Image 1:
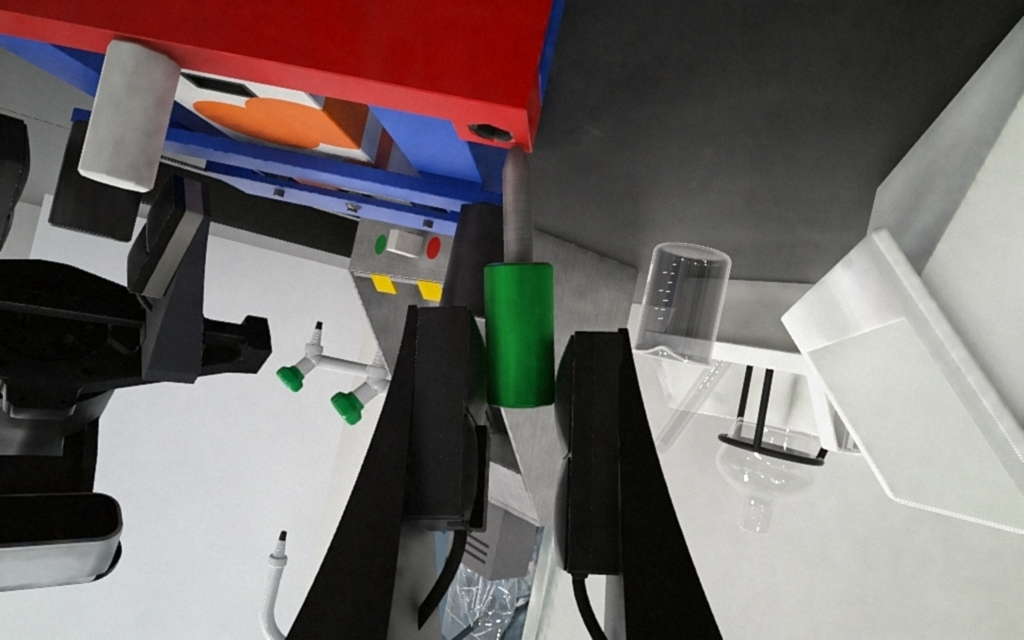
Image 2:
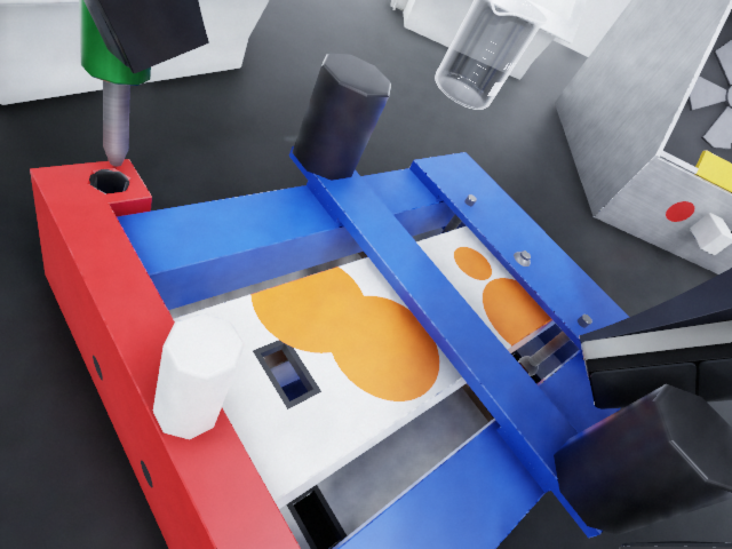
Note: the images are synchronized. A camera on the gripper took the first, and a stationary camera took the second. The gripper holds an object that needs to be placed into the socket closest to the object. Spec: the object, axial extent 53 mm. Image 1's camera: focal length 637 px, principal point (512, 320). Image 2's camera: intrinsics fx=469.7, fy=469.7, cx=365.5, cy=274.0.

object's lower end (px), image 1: (516, 147)
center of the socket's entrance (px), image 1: (491, 133)
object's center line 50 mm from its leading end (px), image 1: (521, 389)
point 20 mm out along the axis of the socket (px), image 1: (469, 230)
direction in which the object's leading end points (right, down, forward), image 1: [-0.02, -1.00, -0.03]
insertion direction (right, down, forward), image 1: [0.21, -0.98, 0.03]
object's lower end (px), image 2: (115, 164)
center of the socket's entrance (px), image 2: (110, 180)
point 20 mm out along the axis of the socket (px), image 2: (110, 117)
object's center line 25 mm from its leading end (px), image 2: (116, 71)
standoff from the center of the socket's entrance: 0.7 mm
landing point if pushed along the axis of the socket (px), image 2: (115, 166)
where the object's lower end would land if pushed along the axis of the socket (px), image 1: (517, 143)
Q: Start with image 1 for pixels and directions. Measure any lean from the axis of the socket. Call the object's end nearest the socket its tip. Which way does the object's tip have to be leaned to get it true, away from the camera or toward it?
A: Away
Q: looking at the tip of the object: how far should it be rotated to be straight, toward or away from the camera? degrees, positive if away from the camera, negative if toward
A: +2°
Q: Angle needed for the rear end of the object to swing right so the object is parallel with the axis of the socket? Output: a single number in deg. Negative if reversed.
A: -14
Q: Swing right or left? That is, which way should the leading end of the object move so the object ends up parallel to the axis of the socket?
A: right
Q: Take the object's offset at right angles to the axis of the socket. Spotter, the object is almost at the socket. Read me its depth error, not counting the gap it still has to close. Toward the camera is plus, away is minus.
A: -2.5 mm
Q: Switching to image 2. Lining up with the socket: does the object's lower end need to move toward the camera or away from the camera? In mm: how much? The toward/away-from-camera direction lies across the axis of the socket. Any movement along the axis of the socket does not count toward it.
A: toward, 6.0 mm
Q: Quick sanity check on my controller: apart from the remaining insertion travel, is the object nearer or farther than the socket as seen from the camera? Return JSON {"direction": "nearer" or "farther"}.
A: {"direction": "farther"}
